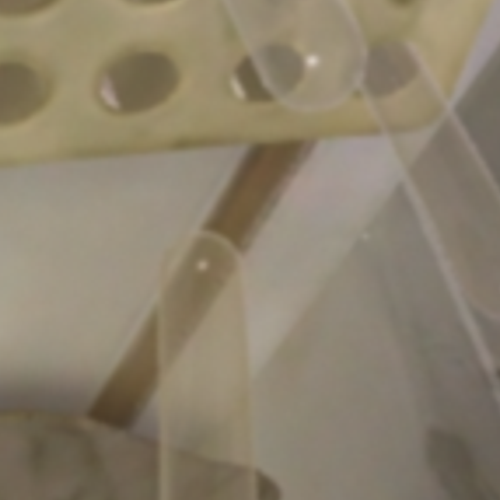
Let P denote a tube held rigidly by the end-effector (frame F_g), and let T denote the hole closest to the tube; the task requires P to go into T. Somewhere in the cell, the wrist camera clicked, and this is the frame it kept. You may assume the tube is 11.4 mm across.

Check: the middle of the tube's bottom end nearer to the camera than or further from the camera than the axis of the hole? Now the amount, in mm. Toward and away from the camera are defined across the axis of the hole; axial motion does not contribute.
0 mm
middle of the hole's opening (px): (140, 82)
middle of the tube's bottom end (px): (200, 240)
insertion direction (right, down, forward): [-0.25, -0.81, 0.52]
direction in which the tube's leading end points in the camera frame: [-0.01, -0.85, 0.52]
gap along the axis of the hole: 33 mm
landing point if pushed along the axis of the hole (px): (142, 83)
